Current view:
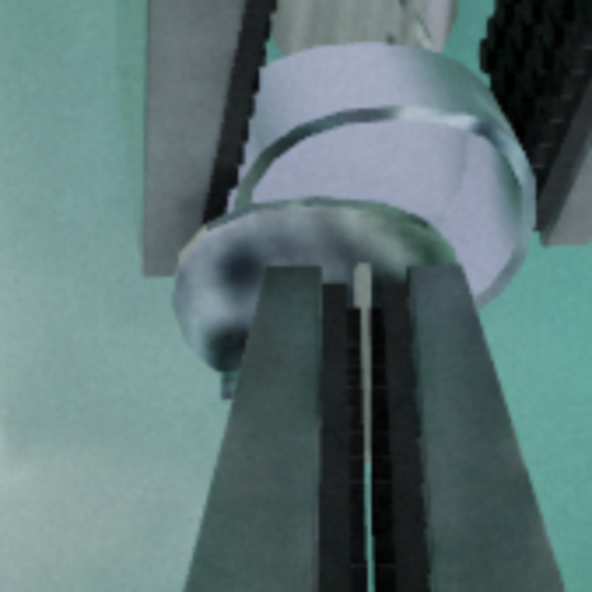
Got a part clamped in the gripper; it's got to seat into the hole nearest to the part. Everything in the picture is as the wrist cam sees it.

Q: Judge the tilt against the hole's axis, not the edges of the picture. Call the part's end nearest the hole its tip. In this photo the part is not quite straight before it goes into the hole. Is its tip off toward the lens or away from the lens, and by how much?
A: Toward the lens, 4°
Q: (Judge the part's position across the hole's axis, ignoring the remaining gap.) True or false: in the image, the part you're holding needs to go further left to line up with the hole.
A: False
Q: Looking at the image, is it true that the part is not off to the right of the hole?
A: Yes
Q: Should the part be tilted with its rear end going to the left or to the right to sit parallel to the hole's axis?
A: Right
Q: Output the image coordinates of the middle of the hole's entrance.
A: [385, 223]
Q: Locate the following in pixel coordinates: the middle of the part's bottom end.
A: [318, 292]
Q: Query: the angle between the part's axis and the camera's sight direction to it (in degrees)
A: 40 degrees
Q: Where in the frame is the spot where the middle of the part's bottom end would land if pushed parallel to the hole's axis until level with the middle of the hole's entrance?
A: [304, 251]
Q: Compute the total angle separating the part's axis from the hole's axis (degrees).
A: 14 degrees
